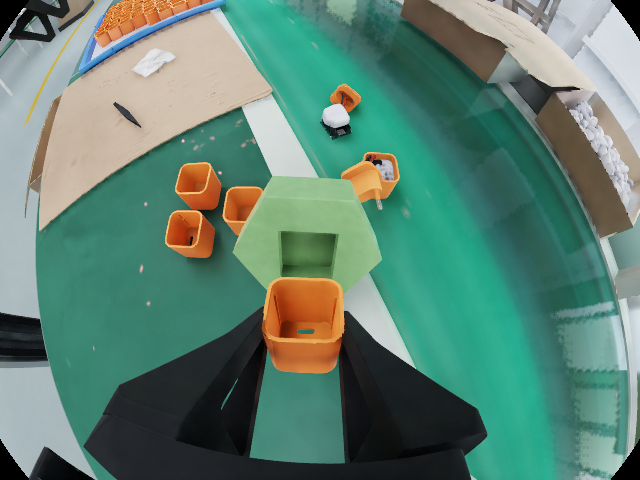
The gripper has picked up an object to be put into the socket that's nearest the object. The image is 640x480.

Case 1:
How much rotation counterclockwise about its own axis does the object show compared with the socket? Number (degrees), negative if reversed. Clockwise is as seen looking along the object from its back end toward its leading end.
+2
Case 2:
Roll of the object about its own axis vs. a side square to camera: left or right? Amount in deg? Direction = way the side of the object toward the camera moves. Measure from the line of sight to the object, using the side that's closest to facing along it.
Left, 3°
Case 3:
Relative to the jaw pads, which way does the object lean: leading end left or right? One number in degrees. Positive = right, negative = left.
0
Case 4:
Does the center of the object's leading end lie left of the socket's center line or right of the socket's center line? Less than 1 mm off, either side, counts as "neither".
neither
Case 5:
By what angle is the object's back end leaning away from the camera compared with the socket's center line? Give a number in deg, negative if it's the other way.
+2
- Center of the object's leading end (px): (306, 300)
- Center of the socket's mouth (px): (307, 257)
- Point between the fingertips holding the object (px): (304, 319)
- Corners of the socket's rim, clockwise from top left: (277, 230), (338, 233), (332, 279), (280, 277)
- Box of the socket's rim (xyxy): [277, 230, 338, 279]
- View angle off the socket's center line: 42°
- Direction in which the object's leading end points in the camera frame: [0.01, -0.64, 0.77]
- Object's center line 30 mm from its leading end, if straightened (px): (304, 355)
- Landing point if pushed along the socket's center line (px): (308, 255)
